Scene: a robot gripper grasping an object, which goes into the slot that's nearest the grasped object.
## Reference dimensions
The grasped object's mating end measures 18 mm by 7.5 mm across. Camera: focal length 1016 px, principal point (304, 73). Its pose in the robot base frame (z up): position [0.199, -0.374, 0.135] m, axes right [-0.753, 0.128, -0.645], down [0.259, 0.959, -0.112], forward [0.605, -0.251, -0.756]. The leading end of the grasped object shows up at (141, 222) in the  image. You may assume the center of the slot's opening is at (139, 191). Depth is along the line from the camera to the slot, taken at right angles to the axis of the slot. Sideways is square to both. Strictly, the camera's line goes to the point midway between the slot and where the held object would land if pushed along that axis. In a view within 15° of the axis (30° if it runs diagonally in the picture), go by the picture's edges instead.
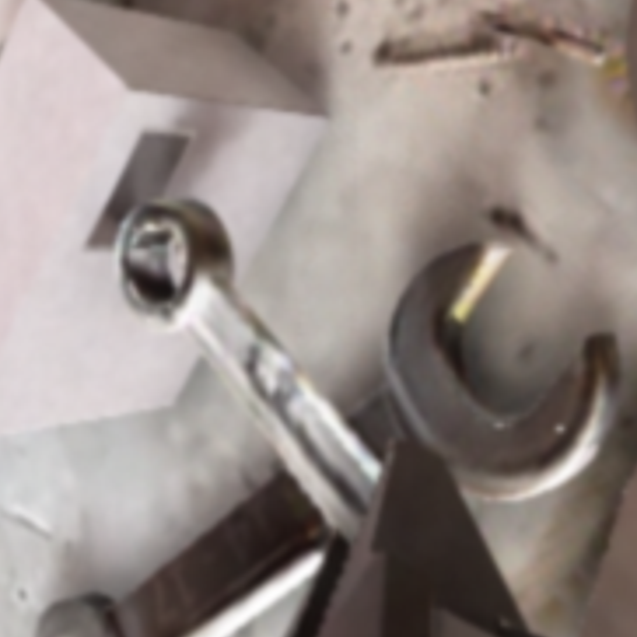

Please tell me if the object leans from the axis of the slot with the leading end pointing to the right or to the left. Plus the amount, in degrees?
1° right

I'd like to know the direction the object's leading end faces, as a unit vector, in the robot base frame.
[0.67, -0.74, 0.02]

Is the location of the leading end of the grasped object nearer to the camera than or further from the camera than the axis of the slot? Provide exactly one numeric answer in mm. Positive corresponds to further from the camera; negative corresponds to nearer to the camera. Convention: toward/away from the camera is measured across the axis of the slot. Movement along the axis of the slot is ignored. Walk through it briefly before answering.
Leading end at (141, 222), slot at (139, 191)
Gap along the axis ≈ 4.2 mm
Pushed straight in, it lands at (126, 206)
Its miss has a component of 3.0 px further from the camera
Scale that way ≈ 4.21 px/mm
Offset = 3.0 / 4.21 = 0.7 mm
Answer: +0.7

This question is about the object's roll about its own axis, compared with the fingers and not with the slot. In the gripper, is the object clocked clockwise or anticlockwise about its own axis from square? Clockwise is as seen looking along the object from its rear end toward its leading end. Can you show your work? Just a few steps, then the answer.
Across its leading end, its midline runs from (129, 248) to (153, 196)
Square in the fingers, that would run from (126, 249) to (155, 196)
So it's rolled about 6° anticlockwise
Answer: anticlockwise

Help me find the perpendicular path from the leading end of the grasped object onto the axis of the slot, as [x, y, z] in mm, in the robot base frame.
[-2.0, -1.9, -1.0]

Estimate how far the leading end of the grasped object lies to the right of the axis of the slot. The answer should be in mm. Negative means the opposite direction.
-2.9

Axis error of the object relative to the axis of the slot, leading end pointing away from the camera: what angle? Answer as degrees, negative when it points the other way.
-2

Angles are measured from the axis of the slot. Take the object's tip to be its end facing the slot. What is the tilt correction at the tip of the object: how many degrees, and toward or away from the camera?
2° away from the camera

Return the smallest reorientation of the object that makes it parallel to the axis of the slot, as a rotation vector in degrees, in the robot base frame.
[1, 1, 2]
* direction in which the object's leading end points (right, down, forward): [-0.61, -0.54, 0.58]
